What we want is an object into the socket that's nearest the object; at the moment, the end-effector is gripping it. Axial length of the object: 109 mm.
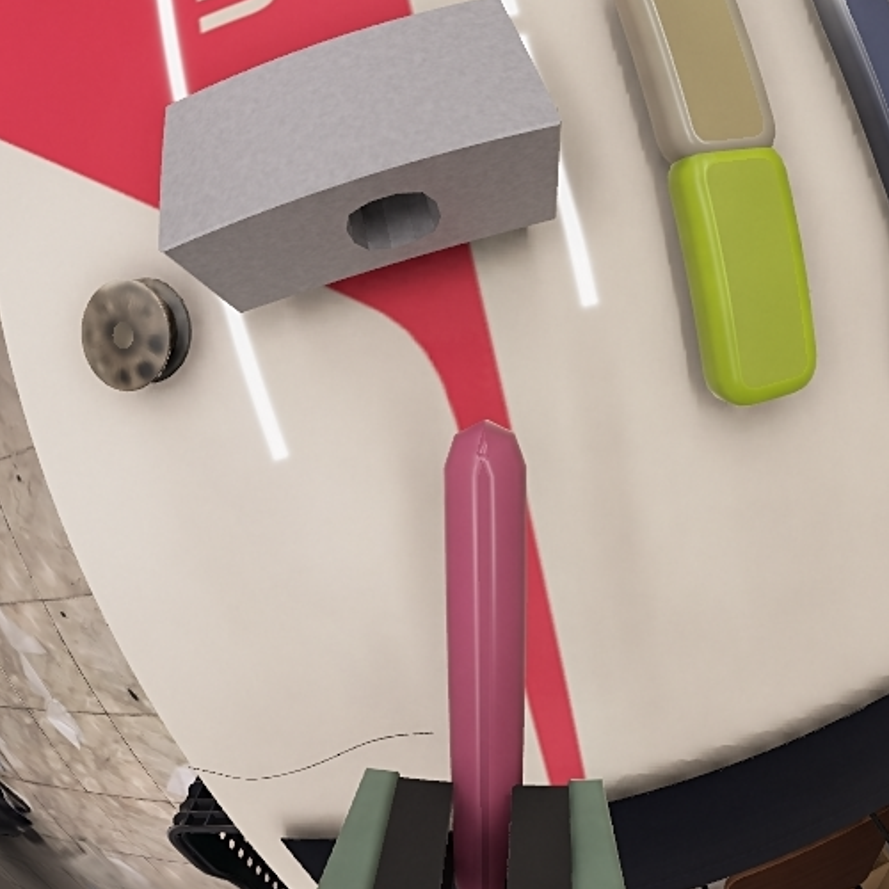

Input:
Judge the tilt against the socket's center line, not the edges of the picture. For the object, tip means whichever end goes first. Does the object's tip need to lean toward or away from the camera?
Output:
It needs to lean away from the camera.

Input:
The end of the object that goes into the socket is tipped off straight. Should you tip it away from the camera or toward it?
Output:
away

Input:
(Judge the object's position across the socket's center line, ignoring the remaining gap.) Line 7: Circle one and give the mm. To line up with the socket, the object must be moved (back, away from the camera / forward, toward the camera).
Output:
Back, away from the camera, 12.2 mm

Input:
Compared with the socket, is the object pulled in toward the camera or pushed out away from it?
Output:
Pulled in

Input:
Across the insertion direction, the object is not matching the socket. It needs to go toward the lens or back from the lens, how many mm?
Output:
Back from the lens, 12.2 mm.

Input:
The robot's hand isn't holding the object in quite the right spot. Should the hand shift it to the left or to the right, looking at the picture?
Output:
It should shift it to the left.

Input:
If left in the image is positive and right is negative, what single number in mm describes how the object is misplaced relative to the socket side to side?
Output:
-5.5 mm

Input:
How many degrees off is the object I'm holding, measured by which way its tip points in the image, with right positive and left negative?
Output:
14°
